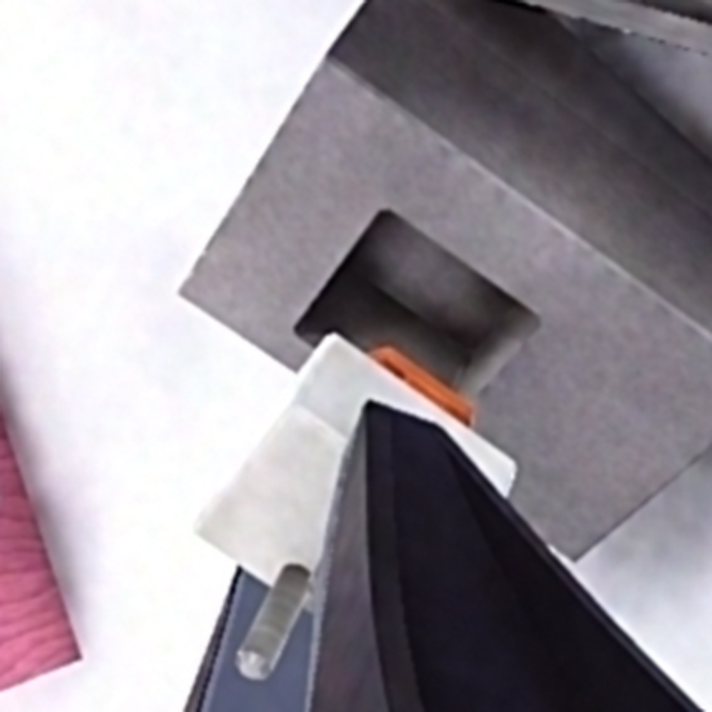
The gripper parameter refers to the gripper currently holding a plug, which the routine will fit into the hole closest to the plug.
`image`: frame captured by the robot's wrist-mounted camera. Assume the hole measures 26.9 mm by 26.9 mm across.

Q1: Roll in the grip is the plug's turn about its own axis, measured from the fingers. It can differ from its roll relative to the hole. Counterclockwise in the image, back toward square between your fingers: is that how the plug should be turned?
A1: Yes
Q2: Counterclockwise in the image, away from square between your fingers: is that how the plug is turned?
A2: No
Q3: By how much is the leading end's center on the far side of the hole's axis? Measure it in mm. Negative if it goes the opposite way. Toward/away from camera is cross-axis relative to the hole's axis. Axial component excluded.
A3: -7.2
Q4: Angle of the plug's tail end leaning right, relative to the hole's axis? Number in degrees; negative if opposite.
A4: -1
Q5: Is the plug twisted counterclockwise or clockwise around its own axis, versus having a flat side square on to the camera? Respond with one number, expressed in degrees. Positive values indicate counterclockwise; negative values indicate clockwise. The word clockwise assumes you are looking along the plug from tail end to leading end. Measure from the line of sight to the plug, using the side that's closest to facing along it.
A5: -12
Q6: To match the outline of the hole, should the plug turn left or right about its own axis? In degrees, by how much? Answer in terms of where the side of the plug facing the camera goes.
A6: left, 1°
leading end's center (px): (385, 427)
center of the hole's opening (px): (413, 326)
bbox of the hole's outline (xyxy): [289, 204, 546, 434]
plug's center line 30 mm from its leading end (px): (304, 596)
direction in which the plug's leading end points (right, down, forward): [0.30, -0.64, 0.71]
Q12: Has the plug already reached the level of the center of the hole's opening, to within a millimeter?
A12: no
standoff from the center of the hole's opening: 30.2 mm
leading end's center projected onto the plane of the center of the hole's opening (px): (445, 294)
